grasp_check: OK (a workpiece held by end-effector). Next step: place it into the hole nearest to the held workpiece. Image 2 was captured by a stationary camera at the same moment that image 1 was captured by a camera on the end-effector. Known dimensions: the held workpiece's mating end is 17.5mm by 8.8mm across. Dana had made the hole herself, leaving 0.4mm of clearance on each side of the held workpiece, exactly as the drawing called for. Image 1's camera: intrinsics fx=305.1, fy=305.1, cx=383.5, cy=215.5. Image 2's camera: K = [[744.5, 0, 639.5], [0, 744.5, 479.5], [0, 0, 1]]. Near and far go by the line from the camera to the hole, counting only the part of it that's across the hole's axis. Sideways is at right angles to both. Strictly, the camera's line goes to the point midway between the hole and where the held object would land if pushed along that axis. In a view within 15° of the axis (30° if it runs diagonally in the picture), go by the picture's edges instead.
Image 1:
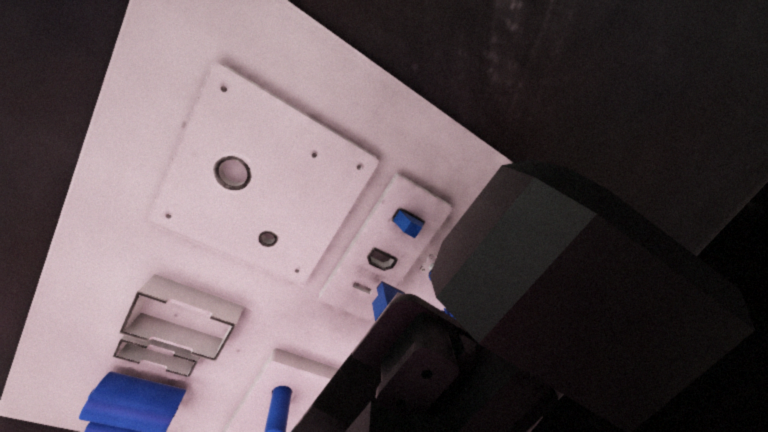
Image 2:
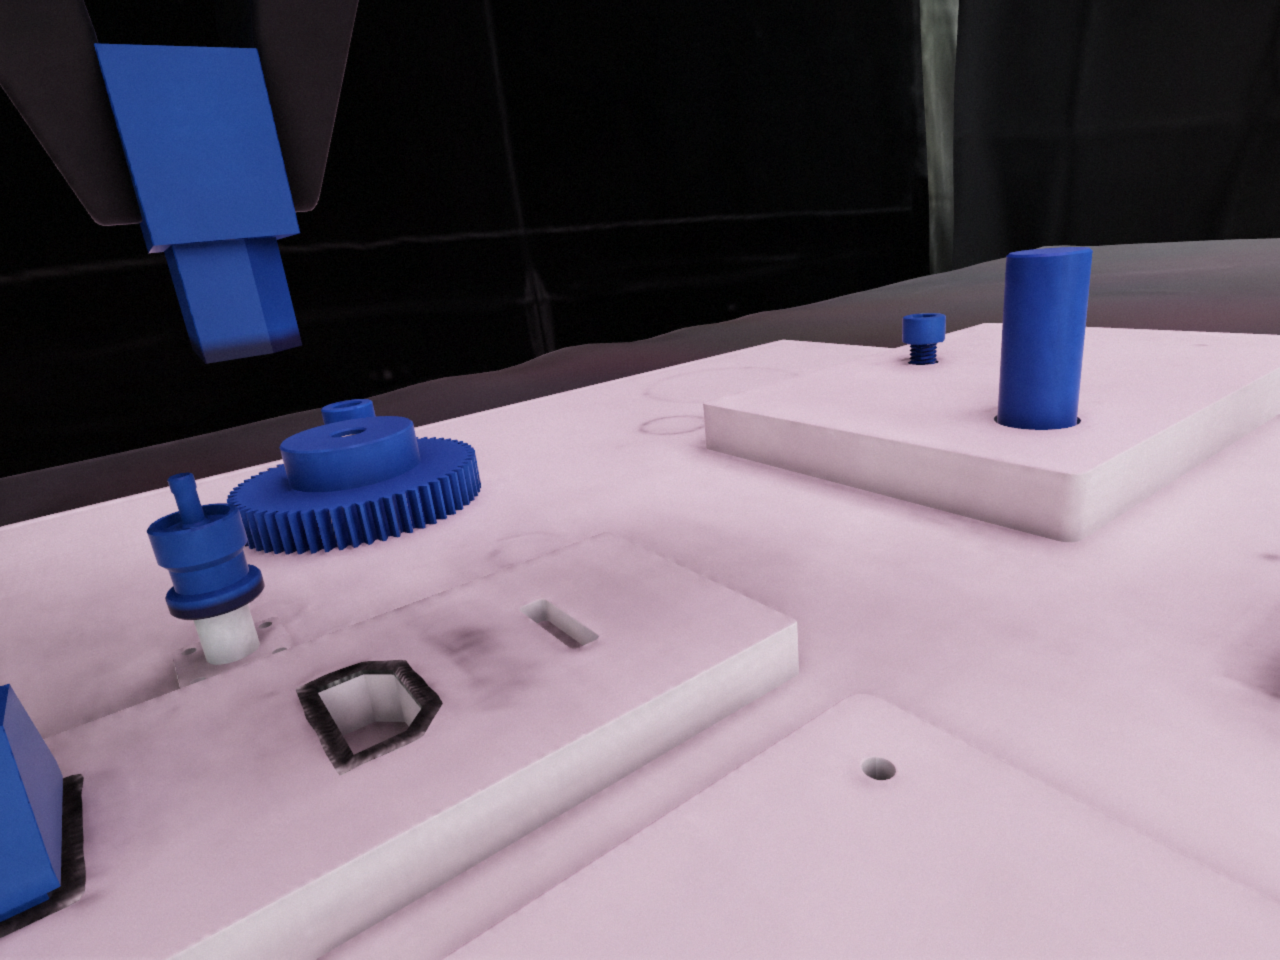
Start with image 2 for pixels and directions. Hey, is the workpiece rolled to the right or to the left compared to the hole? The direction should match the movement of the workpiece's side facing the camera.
left

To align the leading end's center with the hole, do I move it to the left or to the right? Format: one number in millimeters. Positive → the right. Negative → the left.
3.1

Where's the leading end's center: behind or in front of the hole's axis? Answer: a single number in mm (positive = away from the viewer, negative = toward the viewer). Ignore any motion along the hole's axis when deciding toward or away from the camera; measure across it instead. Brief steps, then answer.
Image 2: leading end at [246, 348], hole at [370, 703]
Image 1: leading end at [389, 292], hole at [381, 260]
Let g be the gap along the axis, d the offset away from image 2's camera, and s the offset to the right in image 2
s ≈ -3.1 mm
In image 2 it looks 38.1 mm out along the axis: 0.86 g + 0.51 d + 0.01 s = 38.1
In image 1 it looks -0.3 mm across the axis (right is positive): 0.59 d - 0.81 s = -0.3
Solving: g = 47.2 mm, d = -4.8 mm
=> -4.8

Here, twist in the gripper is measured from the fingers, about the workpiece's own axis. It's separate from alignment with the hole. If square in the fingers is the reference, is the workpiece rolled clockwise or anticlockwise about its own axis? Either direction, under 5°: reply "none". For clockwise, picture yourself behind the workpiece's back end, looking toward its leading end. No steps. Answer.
none

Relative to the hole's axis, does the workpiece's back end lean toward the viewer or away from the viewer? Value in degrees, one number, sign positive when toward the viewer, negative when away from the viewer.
0
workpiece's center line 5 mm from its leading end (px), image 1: [390, 297]
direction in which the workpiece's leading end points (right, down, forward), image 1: [-0.14, -0.38, 0.91]
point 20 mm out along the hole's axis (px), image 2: [334, 564]
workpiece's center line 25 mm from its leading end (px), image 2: [174, 77]
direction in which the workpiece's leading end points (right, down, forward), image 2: [0.10, 0.94, 0.32]
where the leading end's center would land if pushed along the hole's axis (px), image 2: [350, 731]
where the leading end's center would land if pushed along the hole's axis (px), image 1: [379, 254]
